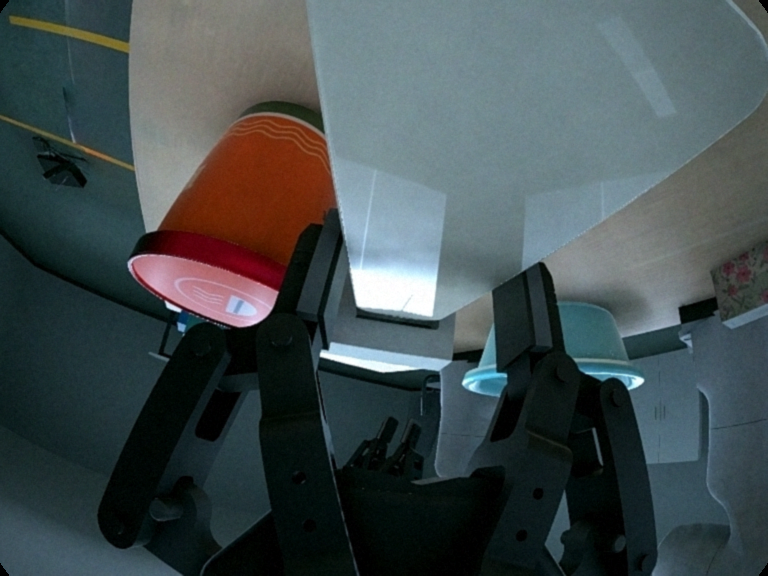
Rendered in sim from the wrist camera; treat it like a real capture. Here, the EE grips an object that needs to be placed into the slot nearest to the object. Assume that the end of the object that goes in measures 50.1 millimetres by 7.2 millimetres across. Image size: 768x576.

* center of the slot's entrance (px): [396, 315]
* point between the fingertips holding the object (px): [429, 250]
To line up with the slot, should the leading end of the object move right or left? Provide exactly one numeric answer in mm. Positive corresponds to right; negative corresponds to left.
-0.1
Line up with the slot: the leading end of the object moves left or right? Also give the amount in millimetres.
0.1 mm left
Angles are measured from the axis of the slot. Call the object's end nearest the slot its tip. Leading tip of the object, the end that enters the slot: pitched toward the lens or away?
Away
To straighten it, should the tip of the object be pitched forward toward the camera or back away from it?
The tip should be pitched forward toward the camera.
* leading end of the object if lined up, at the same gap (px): [397, 313]
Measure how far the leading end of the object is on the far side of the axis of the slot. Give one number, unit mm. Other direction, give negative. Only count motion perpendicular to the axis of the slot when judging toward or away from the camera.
+1.7
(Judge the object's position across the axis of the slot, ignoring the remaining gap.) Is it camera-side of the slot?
No.
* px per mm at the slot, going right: 1.6
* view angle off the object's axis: 10.1 degrees
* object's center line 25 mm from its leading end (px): [402, 303]
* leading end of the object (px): [398, 310]
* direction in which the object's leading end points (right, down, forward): [-0.05, 0.22, 0.97]
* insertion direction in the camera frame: [-0.05, 0.39, 0.92]
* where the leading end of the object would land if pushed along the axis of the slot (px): [397, 313]
